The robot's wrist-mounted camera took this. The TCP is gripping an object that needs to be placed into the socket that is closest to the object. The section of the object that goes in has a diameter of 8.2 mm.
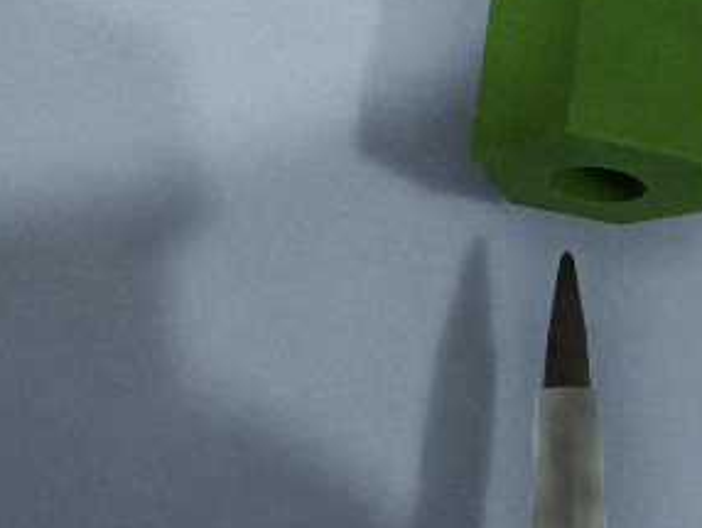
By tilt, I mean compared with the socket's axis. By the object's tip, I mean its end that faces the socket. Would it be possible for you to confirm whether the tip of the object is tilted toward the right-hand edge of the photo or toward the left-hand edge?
It is tilted toward the left-hand edge.

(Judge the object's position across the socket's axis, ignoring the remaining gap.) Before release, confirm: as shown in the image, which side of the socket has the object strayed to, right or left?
Left

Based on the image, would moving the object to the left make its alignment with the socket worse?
Yes

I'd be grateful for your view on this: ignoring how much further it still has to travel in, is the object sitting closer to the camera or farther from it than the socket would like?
farther

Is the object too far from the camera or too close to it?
Too far from the camera, by 11.7 mm.

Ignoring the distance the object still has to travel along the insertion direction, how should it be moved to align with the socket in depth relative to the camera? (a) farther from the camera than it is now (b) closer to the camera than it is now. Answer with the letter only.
b
